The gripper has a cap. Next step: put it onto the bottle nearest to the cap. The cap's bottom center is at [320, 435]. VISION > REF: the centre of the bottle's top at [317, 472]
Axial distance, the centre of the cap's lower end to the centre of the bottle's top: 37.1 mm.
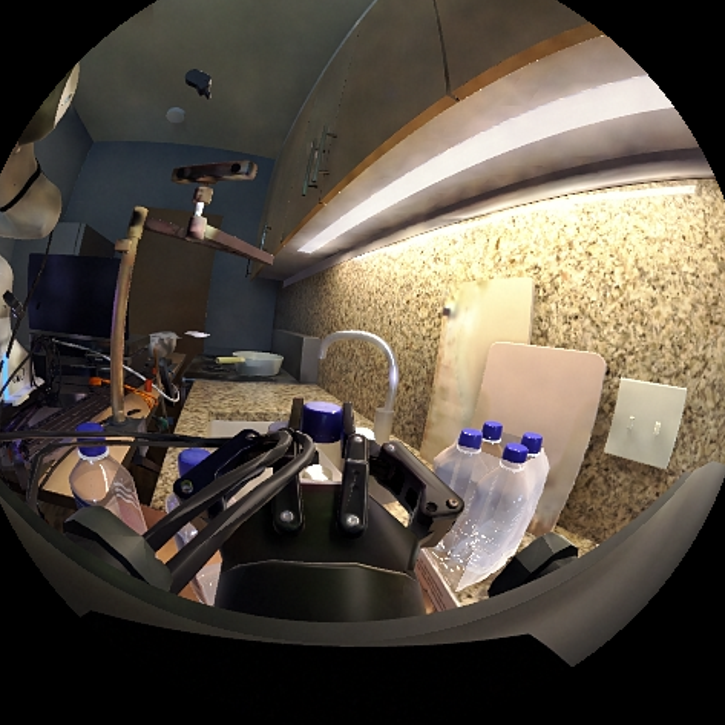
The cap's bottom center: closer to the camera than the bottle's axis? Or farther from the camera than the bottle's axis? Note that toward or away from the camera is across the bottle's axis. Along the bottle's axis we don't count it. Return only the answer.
Closer
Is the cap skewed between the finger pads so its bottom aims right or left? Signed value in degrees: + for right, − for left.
-1
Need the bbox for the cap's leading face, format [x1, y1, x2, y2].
[299, 428, 341, 444]
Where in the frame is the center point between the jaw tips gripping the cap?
[322, 409]
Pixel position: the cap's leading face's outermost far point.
[321, 429]
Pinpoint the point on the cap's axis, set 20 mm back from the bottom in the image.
[322, 408]
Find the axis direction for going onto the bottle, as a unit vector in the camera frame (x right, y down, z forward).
[-0.11, 0.99, 0.03]
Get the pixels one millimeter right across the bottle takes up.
1.3
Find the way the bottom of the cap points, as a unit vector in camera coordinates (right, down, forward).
[-0.11, 0.99, -0.01]
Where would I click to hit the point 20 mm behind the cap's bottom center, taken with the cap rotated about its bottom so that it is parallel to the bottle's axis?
[322, 409]
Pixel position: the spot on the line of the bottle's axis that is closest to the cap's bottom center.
[321, 429]
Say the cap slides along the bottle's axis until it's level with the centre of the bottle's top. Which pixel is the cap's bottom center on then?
[317, 479]
